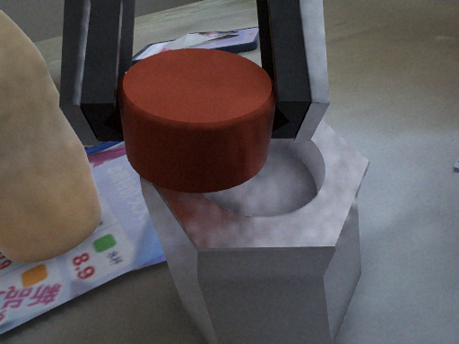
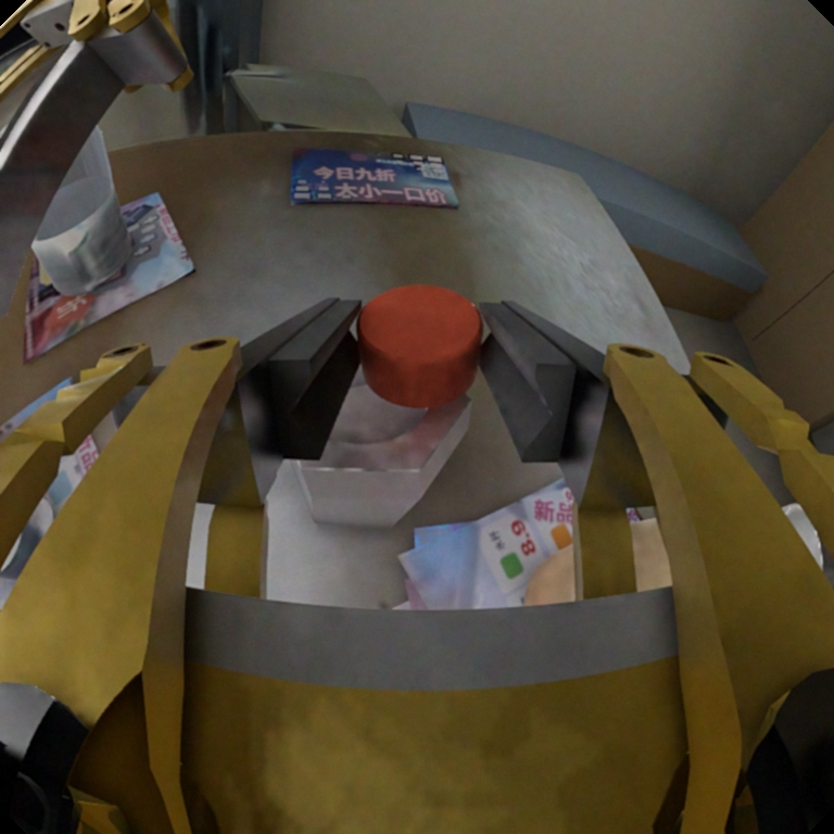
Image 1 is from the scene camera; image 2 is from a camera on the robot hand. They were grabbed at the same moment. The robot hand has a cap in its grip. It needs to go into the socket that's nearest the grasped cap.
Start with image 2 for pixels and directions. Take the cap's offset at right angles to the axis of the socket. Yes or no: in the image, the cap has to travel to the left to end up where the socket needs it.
Yes
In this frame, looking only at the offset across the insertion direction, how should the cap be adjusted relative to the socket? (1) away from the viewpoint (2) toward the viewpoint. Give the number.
2
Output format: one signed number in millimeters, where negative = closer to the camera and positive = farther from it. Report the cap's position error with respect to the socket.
3.1
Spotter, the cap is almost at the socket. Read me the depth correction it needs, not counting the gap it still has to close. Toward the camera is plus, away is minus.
+3.1 mm
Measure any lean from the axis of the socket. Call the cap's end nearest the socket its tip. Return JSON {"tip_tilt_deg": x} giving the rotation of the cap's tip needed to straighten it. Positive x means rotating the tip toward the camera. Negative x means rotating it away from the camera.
{"tip_tilt_deg": 7}
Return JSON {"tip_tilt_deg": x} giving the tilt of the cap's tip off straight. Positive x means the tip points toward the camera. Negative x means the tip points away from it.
{"tip_tilt_deg": -7}
